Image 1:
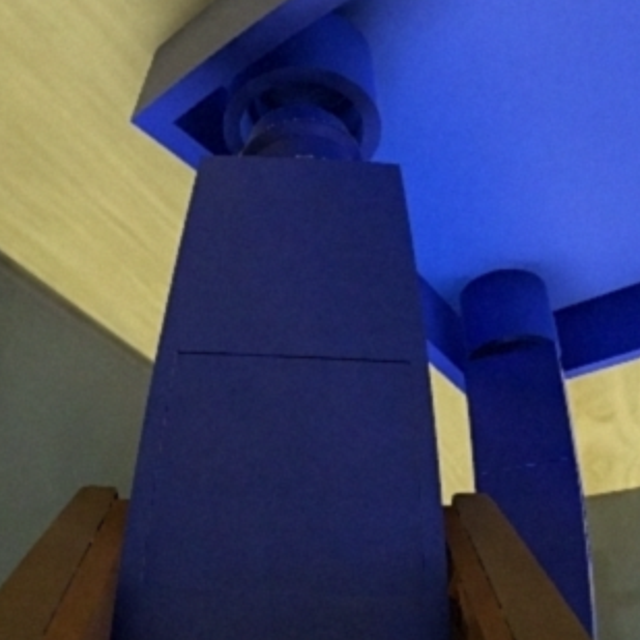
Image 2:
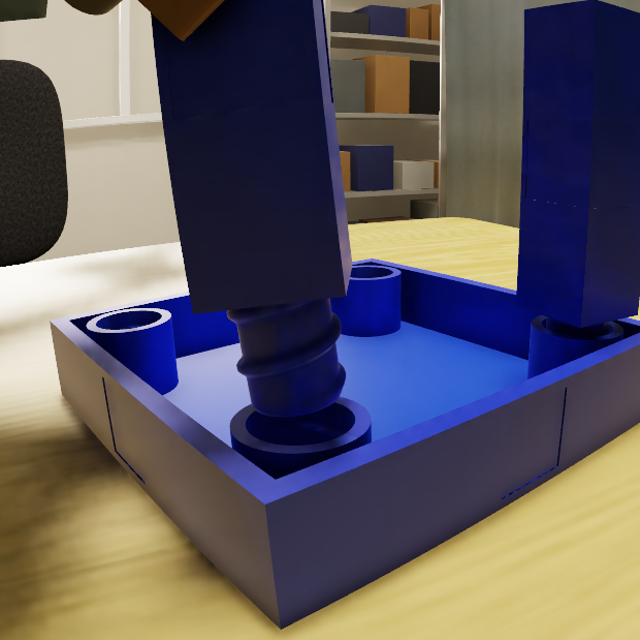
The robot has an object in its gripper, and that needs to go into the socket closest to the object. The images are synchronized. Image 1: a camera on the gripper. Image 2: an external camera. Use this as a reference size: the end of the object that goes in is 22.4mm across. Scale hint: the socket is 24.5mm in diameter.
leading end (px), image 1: [299, 147]
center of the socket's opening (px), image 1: [302, 131]
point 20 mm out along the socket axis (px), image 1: [300, 200]
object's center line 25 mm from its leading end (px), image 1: [296, 231]
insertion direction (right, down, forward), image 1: [0.05, -0.90, 0.43]
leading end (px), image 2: [297, 398]
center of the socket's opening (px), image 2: [300, 420]
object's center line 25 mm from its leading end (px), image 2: [279, 287]
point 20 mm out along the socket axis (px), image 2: [295, 333]
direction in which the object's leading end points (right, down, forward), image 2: [0.10, 0.94, 0.34]
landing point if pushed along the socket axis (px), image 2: [299, 421]
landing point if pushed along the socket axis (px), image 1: [300, 130]
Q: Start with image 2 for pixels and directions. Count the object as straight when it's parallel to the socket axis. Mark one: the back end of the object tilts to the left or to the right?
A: left
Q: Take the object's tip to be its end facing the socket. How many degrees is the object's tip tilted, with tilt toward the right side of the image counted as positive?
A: 5.9°
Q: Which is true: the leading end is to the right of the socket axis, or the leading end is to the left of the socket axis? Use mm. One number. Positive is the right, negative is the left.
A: 0
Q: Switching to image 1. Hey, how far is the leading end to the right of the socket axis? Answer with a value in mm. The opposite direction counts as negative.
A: 0
